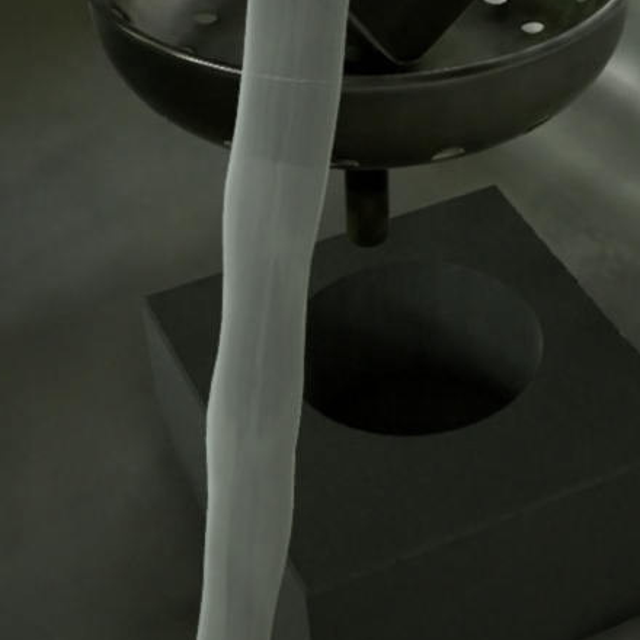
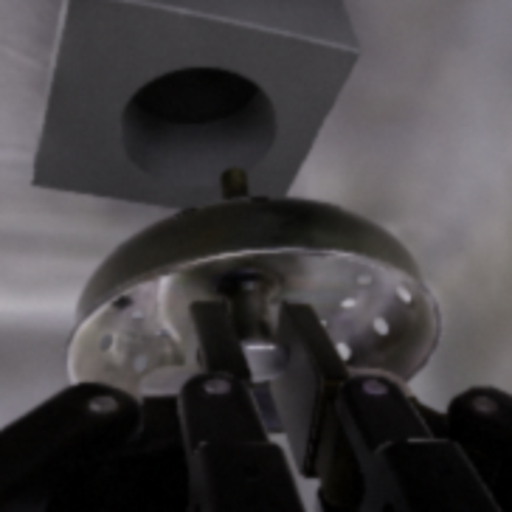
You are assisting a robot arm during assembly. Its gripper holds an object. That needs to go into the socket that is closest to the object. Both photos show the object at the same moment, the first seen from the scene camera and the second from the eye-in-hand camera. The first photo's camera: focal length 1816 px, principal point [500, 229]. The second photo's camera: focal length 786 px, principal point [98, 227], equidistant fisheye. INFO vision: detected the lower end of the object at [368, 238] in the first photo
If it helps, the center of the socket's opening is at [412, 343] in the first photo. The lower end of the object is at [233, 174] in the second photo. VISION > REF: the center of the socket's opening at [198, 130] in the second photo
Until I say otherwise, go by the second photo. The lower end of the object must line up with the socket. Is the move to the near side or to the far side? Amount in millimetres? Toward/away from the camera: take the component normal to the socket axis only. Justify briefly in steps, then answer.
The second photo: leading end at [233, 174], socket at [198, 130]
The first photo: leading end at [368, 238], socket at [412, 343]
Let g be the gap along the axis, d the offset away from the second photo's camera, and s the offset to the right in the second photo
s ≈ 7.6 mm
In the second photo it looks 11.3 mm out along the axis: 0.67 g + 0.75 d - 0.02 s = 11.3
In the first photo it looks -6.0 mm across the axis (right is positive): 0.71 d - 0.7 s = -6.0
Solving: g = 18.2 mm, d = -1.0 mm
Final answer: far side, 1.0 mm
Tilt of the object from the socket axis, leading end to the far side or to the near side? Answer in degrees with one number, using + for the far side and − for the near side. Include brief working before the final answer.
If it were straight, the object would be seen about 45° from end-on
It's seen about 49° from end-on
Its rear end leans 49 - 45 = 4° to the far side, so its leading end points to the near side
Final answer: -4
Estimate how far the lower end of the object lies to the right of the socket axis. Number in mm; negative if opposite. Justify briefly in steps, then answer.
Leading end at [233, 174], socket at [198, 130]
Gap along the axis ≈ 18.2 mm
Pushed straight in, it lands at [227, 124]
Its miss has a component of 29.0 px right
Scale that way ≈ 3.82 px/mm
Offset = 29.0 / 3.82 = 7.6 mm
Final answer: 7.6
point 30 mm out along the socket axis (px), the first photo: [404, 194]
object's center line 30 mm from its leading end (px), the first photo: [364, 72]
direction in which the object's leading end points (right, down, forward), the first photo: [-0.02, 0.81, 0.58]
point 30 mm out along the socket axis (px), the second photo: [205, 215]
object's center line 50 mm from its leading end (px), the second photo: [254, 355]
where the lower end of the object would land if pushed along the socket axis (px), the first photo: [374, 326]
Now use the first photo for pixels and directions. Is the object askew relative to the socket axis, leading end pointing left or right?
left
